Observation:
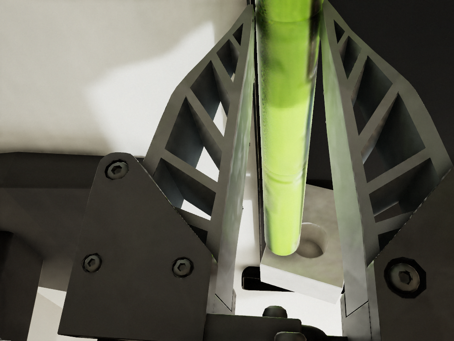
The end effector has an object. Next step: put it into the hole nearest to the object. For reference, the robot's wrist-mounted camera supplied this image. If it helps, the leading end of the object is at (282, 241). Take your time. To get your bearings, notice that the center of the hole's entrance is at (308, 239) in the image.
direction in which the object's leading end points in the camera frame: [0.09, 0.63, 0.77]
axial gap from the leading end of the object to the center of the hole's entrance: 3 mm
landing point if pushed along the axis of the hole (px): (282, 243)

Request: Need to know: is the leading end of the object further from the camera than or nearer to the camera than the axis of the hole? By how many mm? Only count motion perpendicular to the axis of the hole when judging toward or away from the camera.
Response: nearer, 5 mm

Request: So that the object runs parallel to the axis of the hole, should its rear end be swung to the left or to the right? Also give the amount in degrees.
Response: right, 1°

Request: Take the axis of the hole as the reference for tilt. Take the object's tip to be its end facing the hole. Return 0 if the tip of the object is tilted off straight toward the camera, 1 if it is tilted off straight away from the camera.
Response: 0
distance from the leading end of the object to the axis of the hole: 15 mm
